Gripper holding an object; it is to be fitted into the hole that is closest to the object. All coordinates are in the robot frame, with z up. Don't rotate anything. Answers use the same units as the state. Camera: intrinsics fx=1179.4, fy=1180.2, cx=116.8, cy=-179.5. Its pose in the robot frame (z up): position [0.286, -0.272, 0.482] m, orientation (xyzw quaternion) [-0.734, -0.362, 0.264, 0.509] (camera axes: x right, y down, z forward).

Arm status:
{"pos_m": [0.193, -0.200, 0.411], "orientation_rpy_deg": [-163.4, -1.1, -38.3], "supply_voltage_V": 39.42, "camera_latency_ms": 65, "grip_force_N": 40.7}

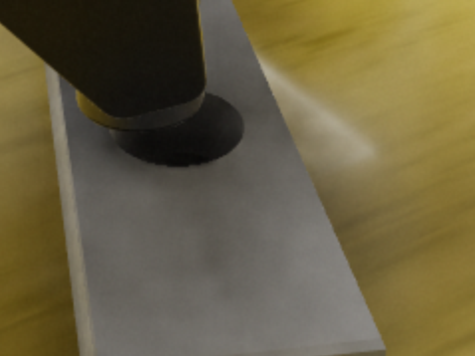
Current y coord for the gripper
-0.200 m
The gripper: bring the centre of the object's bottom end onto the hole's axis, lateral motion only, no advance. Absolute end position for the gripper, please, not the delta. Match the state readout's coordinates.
[0.197, -0.198, 0.411]
